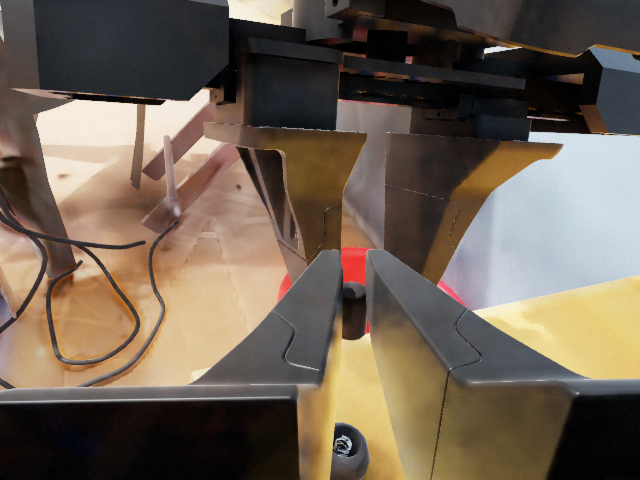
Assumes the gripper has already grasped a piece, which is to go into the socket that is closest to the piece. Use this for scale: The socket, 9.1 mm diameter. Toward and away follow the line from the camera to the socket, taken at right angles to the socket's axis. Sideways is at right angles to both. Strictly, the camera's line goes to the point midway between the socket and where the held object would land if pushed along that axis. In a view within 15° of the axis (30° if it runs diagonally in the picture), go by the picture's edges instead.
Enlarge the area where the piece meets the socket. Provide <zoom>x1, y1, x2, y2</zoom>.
<zoom>160, 200, 440, 480</zoom>
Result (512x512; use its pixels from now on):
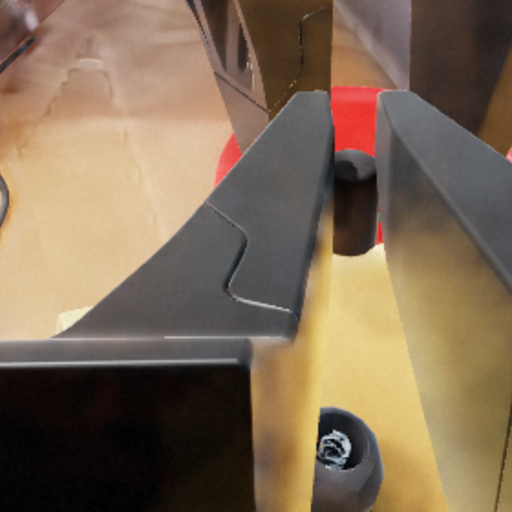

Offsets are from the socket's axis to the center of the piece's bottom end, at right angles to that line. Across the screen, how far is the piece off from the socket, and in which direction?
9.1 mm to the left

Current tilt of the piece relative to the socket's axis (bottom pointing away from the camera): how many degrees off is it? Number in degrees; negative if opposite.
-3.2

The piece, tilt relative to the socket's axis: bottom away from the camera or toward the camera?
toward

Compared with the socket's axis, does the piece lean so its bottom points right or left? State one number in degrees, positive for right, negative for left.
13.7

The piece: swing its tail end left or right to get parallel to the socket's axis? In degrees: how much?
13.7° right

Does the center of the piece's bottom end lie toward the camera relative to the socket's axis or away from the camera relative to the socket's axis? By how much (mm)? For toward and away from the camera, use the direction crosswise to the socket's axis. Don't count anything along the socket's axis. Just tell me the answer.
5.1 mm away
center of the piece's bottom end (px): x=348, y=240
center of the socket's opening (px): x=338, y=441
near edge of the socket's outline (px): x=329, y=466
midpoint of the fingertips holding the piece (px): x=346, y=129
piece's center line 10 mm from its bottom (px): x=350, y=180
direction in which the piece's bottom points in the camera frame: [0.00, 0.88, 0.47]
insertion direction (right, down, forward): [-0.20, 0.79, 0.58]
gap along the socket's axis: 35.7 mm
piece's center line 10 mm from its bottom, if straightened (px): x=367, y=188
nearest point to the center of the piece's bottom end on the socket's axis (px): x=401, y=292
